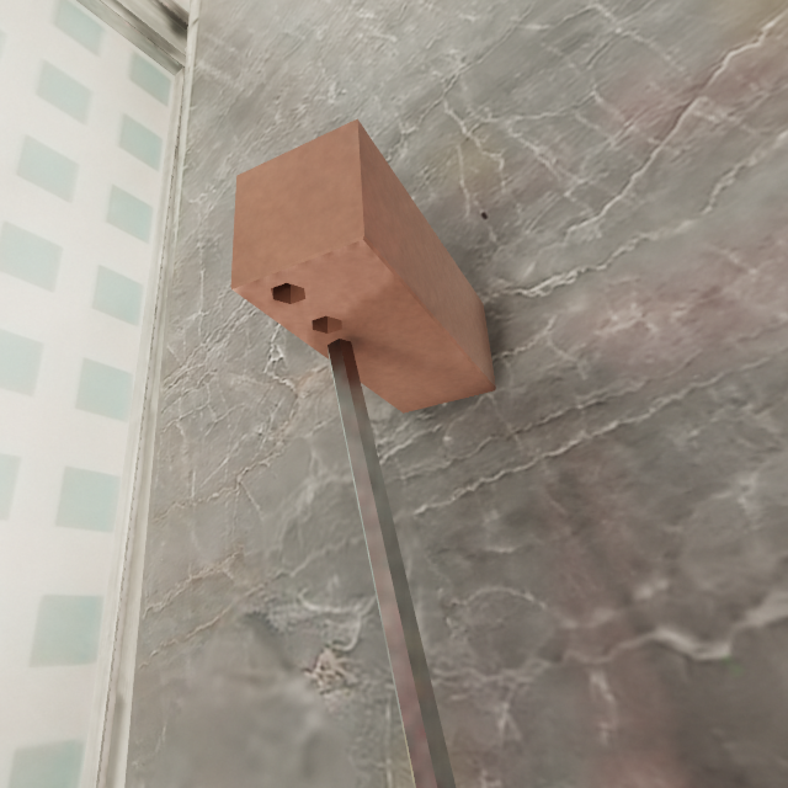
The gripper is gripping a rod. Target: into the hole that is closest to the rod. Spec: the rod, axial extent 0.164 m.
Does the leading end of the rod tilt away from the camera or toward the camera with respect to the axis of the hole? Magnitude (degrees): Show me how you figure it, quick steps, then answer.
If it were straight, the rod would be seen about 61° from end-on
It's seen about 47° from end-on
Its tail end leans 61 - 47 = 14° toward the camera, so its leading end points away from the camera
Answer: away, 14°
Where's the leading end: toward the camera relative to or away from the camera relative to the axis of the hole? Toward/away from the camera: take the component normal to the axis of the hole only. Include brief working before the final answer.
Leading end at [339, 348], hole at [327, 325]
Gap along the axis ≈ 3.0 mm
Pushed straight in, it lands at [339, 334]
Its miss has a component of 9.4 px away from the camera
Scale that way ≈ 2.68 px/mm
Offset = 9.4 / 2.68 = 3.5 mm
Answer: away
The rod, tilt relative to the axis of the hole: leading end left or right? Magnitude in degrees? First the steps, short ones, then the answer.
Leading end at [339, 348]
50 mm back along its center line: [395, 605]
If it were straight, that would be at [349, 629]
The difference has a component of 43.5 px right
At about 6.78 px/mm, that's 43.5 / 6.78 = 6.4 mm
Its tail end leans asin(6.4 / 50) = 7° that way, so its leading end points left
Answer: left, 7°
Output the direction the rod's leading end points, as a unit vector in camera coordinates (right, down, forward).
[-0.21, -0.76, 0.61]
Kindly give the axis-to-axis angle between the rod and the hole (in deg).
17°
